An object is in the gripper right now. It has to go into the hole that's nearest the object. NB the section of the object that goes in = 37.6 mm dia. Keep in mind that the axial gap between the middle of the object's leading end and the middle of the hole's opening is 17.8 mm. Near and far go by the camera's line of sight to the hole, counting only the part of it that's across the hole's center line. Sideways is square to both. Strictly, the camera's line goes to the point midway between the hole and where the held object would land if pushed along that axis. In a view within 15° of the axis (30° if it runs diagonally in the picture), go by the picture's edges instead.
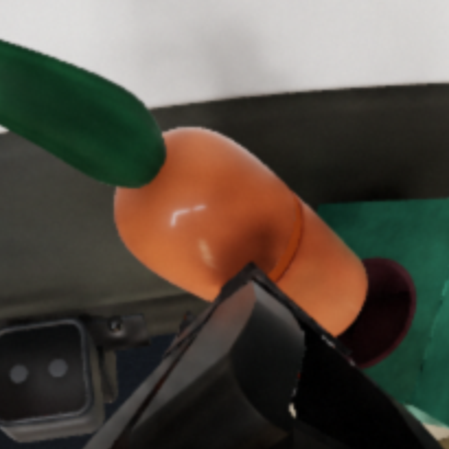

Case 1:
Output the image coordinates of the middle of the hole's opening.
(360,312)

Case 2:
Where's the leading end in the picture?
(321,294)

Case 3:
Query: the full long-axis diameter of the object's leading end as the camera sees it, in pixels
105

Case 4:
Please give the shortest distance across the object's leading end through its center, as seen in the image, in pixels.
80

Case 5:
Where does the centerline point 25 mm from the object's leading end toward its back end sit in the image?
(274,262)

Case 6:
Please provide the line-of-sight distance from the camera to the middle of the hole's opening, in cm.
20.0 cm

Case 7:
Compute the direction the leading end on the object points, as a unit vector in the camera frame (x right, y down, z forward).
[0.56, 0.42, 0.71]

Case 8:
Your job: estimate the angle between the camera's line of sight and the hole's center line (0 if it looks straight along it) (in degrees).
42

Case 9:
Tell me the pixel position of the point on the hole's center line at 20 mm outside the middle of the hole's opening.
(326,287)

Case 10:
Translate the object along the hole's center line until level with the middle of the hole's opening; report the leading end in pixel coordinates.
(351,316)

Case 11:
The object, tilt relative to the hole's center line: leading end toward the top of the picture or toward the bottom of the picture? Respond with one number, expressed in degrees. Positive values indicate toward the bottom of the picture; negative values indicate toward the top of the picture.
-1

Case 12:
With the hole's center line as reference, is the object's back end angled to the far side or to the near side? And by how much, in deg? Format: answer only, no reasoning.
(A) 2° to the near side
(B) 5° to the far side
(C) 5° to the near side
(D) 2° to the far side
C

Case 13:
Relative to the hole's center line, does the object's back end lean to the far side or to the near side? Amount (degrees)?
5° to the near side

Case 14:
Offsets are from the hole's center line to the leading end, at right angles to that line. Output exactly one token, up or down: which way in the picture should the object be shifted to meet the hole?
up

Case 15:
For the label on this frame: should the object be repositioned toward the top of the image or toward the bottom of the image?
Top
